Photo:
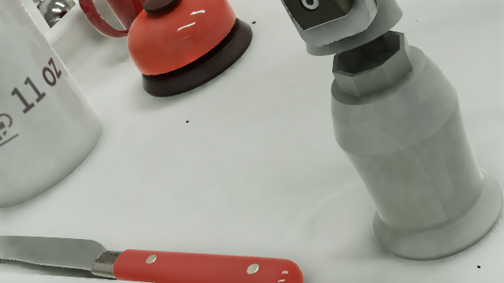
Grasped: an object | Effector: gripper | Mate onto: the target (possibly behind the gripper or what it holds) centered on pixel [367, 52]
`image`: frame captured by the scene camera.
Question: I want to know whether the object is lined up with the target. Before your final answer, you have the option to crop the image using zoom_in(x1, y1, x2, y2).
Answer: zoom_in(270, 0, 420, 150)
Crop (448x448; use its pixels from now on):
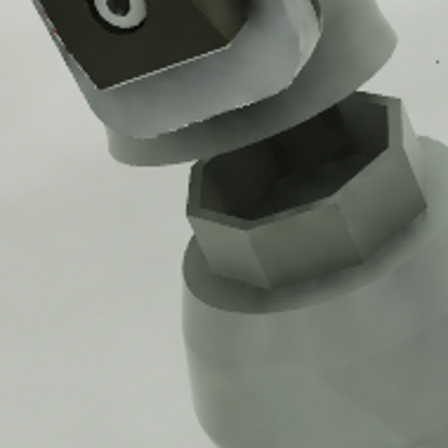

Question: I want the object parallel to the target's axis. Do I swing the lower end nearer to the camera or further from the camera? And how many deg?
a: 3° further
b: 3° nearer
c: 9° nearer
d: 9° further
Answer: d

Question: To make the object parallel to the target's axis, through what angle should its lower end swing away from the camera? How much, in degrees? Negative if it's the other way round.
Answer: +9

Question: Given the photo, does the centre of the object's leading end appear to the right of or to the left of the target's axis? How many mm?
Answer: Left, 1.3 mm

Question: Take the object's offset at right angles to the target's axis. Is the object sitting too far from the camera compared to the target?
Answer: Yes

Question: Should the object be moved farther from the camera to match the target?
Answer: No

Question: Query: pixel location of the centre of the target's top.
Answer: (293, 156)

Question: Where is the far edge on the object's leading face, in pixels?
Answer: (232, 50)

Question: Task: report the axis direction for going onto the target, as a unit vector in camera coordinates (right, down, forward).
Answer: [0.43, 0.75, 0.51]

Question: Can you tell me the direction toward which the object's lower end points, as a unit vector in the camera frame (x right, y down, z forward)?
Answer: [0.40, 0.83, 0.38]

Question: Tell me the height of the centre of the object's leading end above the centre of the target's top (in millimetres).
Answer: 8.1 mm

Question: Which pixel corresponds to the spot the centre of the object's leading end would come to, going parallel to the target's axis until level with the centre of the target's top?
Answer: (279, 157)

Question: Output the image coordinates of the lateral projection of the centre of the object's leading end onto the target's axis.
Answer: (263, 89)
